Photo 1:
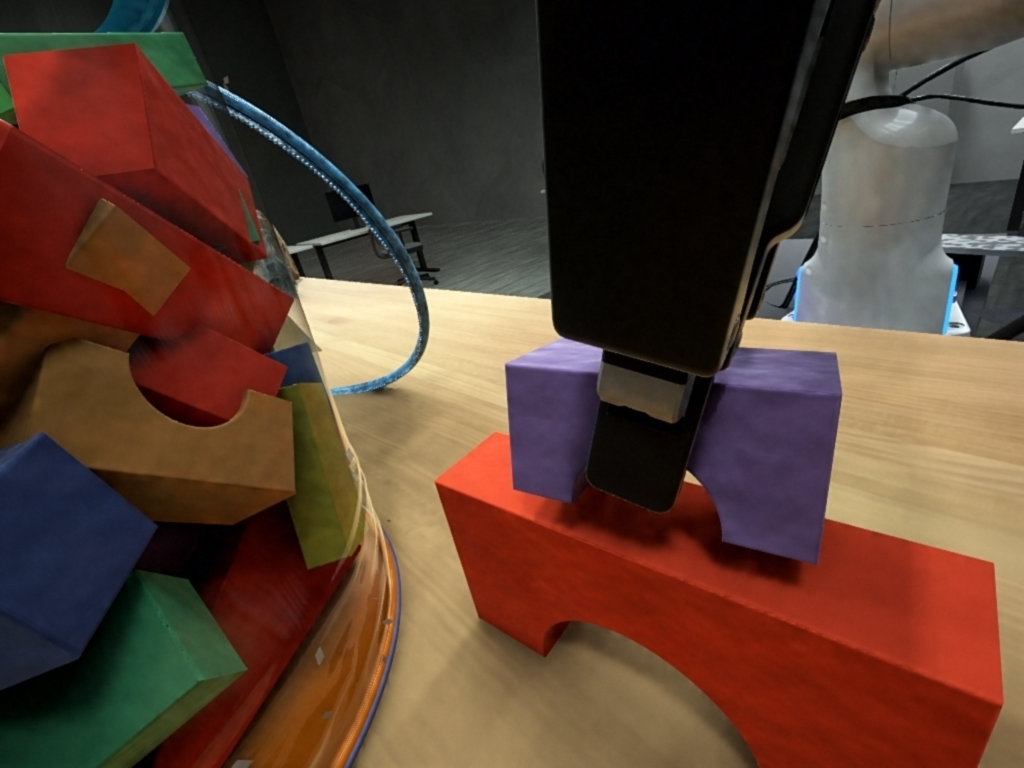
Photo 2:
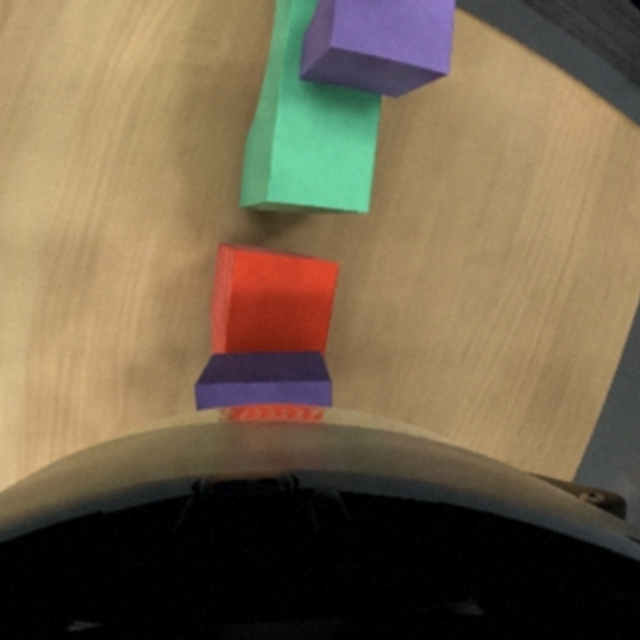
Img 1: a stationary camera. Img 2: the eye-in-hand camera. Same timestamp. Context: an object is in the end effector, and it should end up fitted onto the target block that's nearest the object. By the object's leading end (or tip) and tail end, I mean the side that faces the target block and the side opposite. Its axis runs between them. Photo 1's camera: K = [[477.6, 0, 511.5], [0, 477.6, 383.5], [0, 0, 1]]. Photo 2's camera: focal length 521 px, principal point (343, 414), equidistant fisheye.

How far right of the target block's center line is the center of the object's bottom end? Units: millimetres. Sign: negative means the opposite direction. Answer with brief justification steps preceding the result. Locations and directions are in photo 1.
Leading end at (660, 488), target block at (644, 511)
Gap along the axis ≈ 10.4 mm
Pushed straight on, it lands at (662, 517)
Its miss has a component of 16.9 px right
Scale that way ≈ 3.57 px/mm
Offset = 16.9 / 3.57 = 4.7 mm
=> 4.7
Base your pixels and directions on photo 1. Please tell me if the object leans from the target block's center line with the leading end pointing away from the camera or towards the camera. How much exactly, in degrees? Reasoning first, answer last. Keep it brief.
If it were straight, the object would be seen about 51° from end-on
It's seen about 61° from end-on
Its tail end leans 61 - 51 = 10° away from the camera, so its leading end points towards the camera
=> 10° towards
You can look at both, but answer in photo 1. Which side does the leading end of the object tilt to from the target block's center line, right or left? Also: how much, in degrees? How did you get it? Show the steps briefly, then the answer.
Leading end at (660, 488)
20 mm back along its center line: (662, 421)
If it were straight, that would be at (655, 428)
The difference has a component of 7.5 px right
At about 3.96 px/mm, that's 7.5 / 3.96 = 1.9 mm
Its tail end leans asin(1.9 / 20) = 5° that way, so its leading end points left
=> 5° left
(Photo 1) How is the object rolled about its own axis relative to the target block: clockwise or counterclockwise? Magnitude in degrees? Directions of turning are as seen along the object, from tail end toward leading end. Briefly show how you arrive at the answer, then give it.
Across its leading end, its midline runs from (541, 464) to (817, 521)
Matched to the target block, that would run from (550, 457) to (815, 533)
So it's rolled about 9° counterclockwise
=> 9° counterclockwise
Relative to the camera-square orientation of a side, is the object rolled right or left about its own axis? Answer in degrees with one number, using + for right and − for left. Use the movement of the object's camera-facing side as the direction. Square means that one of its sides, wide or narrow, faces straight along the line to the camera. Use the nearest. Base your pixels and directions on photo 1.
-14
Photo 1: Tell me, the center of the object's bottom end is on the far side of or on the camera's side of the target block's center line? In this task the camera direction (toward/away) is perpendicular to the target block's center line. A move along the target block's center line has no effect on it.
camera's side
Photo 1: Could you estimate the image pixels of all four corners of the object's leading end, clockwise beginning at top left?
(512, 490), (566, 442), (817, 487), (817, 566)
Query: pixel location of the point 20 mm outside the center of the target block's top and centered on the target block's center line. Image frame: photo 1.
(639, 455)
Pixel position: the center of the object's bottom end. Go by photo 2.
(270, 454)
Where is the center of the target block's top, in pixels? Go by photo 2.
(263, 456)
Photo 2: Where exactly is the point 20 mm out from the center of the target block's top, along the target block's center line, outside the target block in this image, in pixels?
(273, 480)
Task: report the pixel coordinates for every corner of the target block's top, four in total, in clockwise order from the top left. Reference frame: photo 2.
(235, 248), (341, 262), (288, 605), (206, 608)
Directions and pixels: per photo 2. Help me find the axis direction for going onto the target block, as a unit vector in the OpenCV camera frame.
[-0.31, -0.35, 0.89]
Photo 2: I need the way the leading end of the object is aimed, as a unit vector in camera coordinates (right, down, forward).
[-0.11, -0.33, 0.94]
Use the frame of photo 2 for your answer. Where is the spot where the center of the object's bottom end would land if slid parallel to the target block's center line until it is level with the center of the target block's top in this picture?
(265, 443)
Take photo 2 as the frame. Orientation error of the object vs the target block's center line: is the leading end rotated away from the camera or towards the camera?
away
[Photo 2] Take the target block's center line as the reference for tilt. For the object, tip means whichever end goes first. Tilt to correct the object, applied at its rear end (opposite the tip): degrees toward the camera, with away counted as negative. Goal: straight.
-6°
